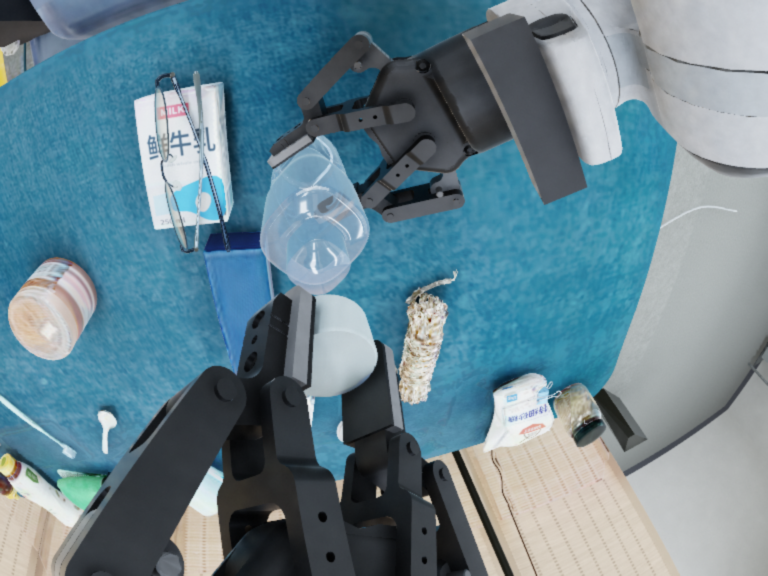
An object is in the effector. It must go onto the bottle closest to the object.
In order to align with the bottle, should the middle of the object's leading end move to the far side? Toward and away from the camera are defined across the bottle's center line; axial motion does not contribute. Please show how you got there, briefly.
Leading end at [323, 331], bottle at [318, 268]
Gap along the axis ≈ 33.4 mm
Pushed straight on, it lands at [316, 283]
Its miss has a component of 14.3 px to the far side
Scale that way ≈ 1.91 px/mm
Offset = 14.3 / 1.91 = 7.5 mm
Final answer: No
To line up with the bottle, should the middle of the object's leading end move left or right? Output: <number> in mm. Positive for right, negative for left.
1.8
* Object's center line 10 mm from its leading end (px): [327, 350]
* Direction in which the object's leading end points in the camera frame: [-0.24, -0.57, 0.79]
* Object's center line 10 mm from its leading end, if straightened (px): [326, 349]
